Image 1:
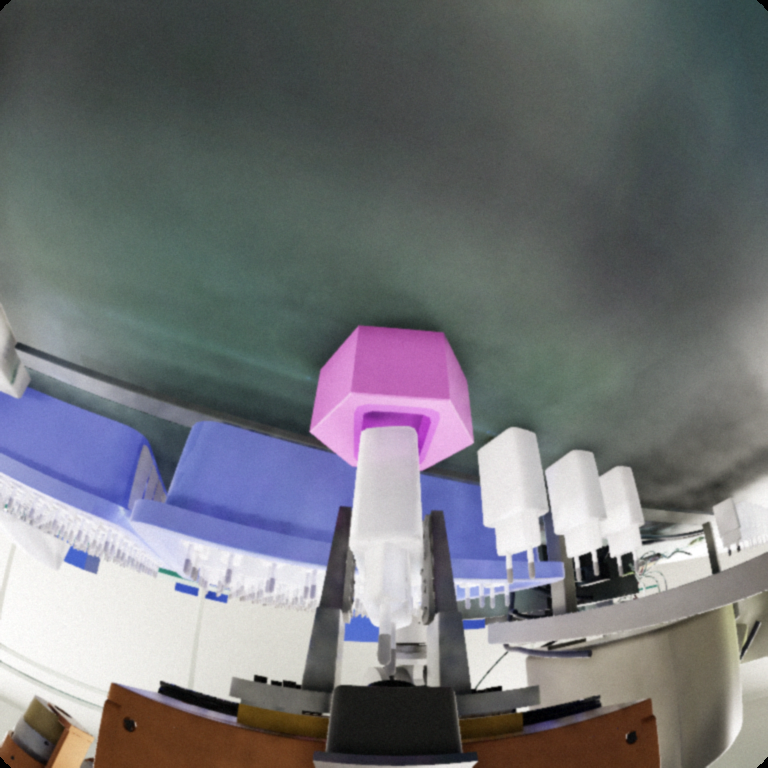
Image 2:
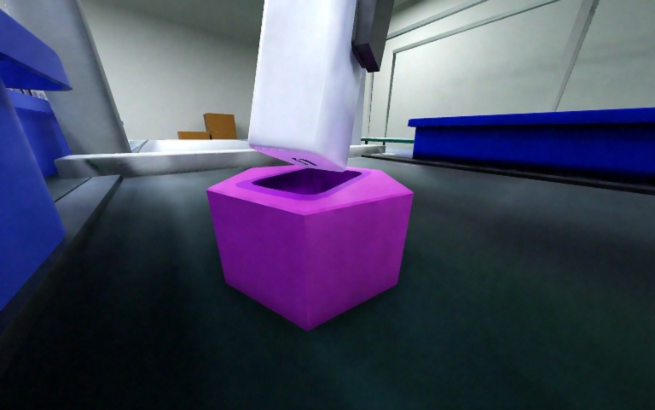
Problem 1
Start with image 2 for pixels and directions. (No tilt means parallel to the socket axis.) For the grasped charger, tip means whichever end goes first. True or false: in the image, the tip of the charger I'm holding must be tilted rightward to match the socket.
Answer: True

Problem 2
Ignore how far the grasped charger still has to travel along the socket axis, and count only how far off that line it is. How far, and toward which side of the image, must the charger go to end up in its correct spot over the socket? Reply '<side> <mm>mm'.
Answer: right 3mm

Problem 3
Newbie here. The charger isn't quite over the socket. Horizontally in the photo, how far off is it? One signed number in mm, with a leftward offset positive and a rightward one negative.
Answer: +3 mm

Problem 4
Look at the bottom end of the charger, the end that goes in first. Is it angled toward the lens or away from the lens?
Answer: toward

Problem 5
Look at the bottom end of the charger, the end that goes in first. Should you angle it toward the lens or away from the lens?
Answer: away

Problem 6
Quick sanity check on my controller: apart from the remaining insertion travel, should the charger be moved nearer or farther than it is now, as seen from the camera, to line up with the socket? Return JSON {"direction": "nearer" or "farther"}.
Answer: {"direction": "farther"}
